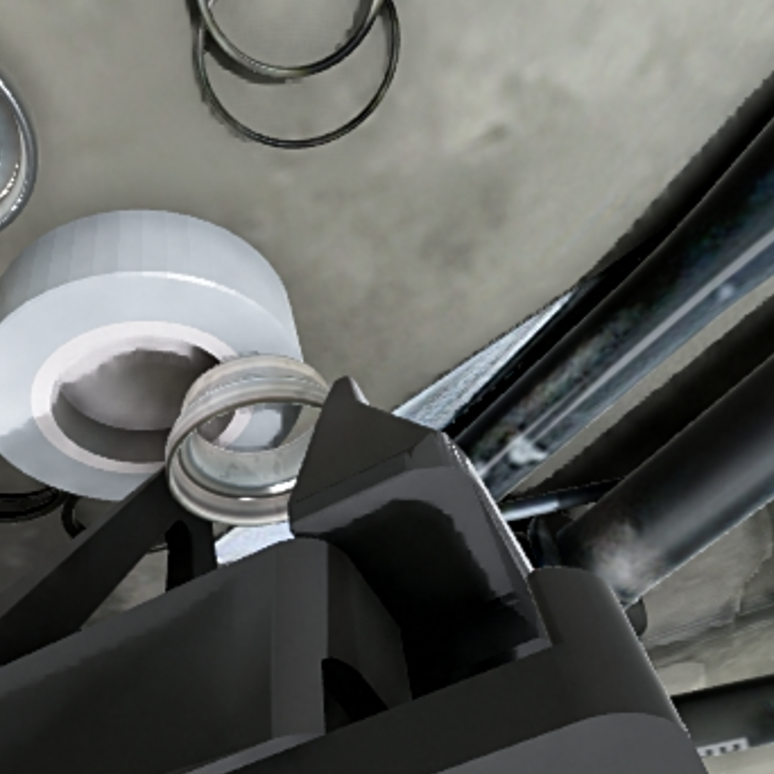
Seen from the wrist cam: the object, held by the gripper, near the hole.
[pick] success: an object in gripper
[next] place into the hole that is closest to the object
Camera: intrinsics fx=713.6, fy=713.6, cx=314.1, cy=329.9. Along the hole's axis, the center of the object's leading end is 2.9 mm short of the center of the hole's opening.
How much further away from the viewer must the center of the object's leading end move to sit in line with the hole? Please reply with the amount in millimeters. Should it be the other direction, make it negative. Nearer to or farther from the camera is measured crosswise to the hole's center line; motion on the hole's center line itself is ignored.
-1

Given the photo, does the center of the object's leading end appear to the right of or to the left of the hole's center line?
right

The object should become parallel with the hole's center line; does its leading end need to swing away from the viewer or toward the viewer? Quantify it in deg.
0°

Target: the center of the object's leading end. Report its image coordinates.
[256, 408]

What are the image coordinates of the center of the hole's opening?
[146, 404]

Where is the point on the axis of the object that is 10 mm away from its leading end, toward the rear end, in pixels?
[262, 441]

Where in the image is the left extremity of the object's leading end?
[181, 414]

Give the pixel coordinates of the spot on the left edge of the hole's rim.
[51, 413]

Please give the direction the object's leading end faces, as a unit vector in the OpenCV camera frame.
[-0.17, -0.64, 0.75]

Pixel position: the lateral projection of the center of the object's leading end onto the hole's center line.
[146, 413]
